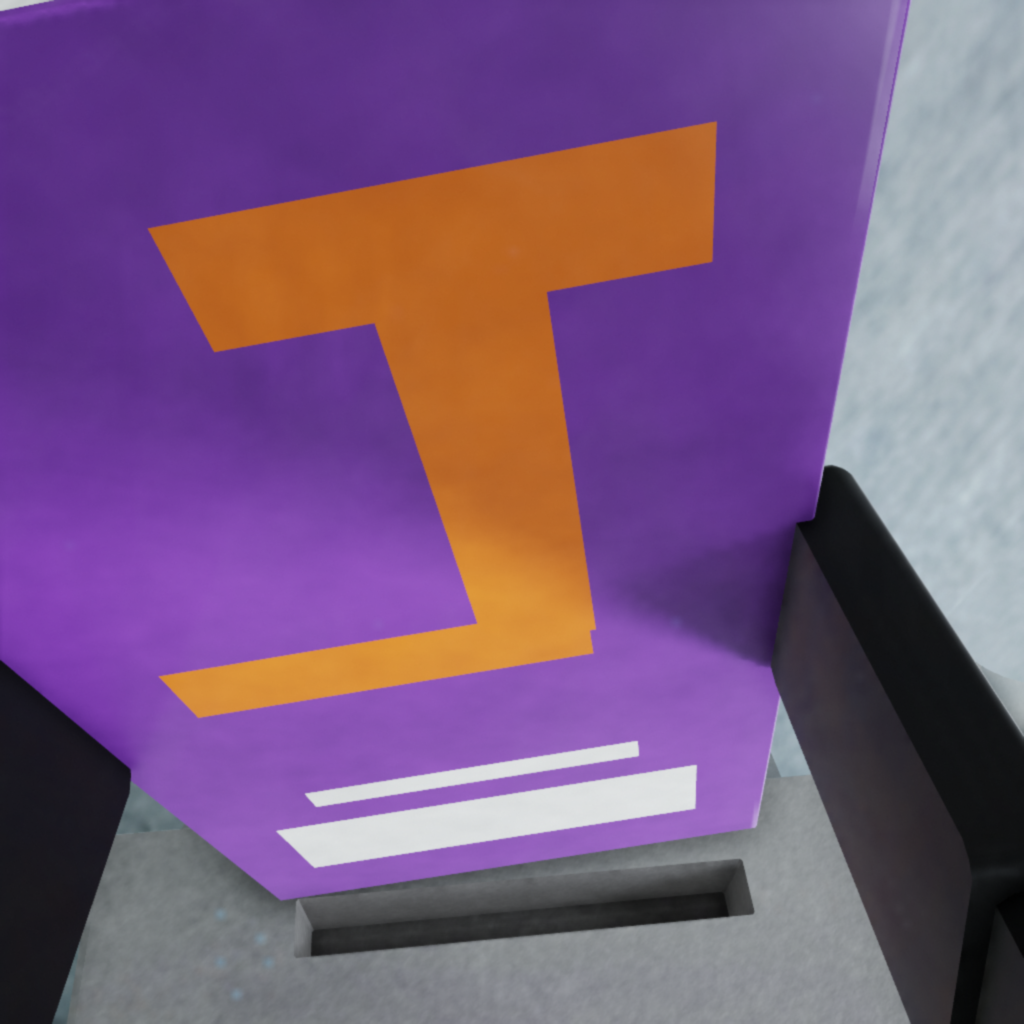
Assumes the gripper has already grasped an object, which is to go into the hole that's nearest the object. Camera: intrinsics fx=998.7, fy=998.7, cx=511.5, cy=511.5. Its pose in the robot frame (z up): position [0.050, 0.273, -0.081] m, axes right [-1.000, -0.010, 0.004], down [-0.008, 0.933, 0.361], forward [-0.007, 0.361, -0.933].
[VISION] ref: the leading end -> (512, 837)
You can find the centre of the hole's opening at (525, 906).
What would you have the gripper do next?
Swing the object's rear end 8 deg to the right and 3 deg further from the camera, pivoting on its leading end. Shift the object 2 mm to the right and 5 mm nearer to the camera. Then push it straight in.

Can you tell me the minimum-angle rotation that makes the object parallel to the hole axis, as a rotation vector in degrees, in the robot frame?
[3, -4, -7]

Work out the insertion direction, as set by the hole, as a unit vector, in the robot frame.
[0.00, 0.86, -0.51]

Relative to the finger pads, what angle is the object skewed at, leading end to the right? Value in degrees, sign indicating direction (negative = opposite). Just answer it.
1

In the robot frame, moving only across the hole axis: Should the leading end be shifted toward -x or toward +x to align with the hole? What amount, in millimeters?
-x, 2 mm

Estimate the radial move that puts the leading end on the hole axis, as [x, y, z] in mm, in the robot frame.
[-1.9, 2.3, 4.0]

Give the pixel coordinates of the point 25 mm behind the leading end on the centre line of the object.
(481, 767)

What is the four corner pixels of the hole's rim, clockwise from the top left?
(296, 899), (742, 858), (755, 914), (293, 958)

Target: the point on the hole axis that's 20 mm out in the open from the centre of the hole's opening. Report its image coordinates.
(528, 855)

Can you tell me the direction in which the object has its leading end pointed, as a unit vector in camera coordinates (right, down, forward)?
[0.14, 0.57, 0.81]

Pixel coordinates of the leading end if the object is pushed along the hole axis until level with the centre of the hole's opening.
(511, 872)
